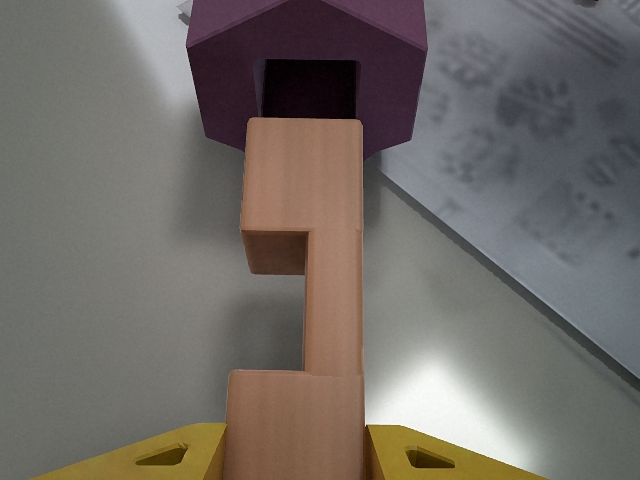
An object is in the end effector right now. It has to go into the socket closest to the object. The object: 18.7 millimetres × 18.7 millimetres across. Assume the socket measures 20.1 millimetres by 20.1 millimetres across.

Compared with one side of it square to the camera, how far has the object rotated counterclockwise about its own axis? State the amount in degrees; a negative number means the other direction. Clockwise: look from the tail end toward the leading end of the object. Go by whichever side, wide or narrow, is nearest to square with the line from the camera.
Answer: 2
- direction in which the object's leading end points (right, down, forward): [0.02, -0.91, 0.41]
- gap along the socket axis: 17.9 mm
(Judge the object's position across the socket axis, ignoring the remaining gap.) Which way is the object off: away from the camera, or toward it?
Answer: toward
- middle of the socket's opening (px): (307, 98)
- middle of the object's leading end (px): (305, 146)
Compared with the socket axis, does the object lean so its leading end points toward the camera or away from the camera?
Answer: toward
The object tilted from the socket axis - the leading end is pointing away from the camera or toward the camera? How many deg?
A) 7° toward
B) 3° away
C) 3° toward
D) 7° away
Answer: A
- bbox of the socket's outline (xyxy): [251, 58, 361, 132]
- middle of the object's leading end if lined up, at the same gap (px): (304, 170)
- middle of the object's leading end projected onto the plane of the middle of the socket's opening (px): (308, 72)
